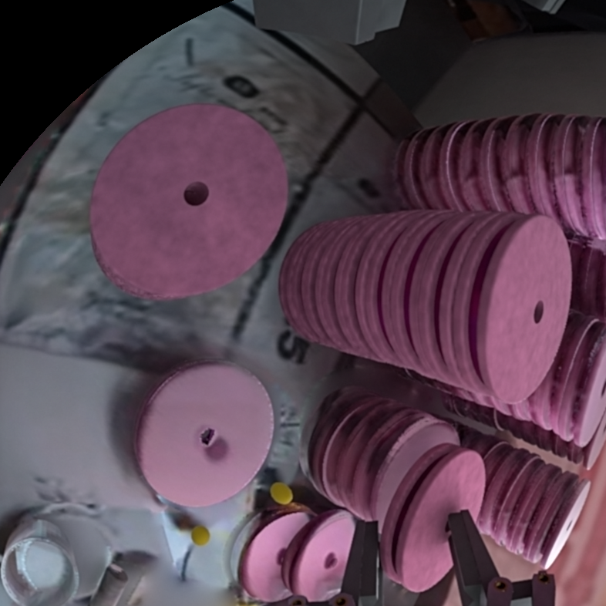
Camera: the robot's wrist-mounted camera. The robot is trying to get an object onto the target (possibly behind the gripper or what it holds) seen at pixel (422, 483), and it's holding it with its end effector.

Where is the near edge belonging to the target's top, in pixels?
x=390, y=462
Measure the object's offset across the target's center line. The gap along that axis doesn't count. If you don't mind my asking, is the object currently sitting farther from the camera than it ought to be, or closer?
closer
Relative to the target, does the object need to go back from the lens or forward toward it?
Back from the lens, 21 mm.
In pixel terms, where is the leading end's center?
x=427, y=513
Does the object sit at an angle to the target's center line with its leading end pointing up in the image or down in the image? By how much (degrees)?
Down, 6 degrees
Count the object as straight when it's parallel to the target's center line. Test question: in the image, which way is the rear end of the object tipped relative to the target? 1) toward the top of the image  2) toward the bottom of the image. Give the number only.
1
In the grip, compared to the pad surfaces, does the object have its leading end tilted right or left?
Left
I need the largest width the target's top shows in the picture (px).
130 px
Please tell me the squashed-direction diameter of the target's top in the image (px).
66 px
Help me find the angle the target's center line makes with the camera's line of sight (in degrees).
60 degrees
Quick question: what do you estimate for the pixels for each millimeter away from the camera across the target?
0.7
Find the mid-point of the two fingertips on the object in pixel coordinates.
x=414, y=531
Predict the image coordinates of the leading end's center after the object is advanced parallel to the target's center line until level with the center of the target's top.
x=397, y=495
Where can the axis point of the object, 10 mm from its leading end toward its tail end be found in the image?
x=441, y=520
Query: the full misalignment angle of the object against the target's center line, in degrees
6 degrees
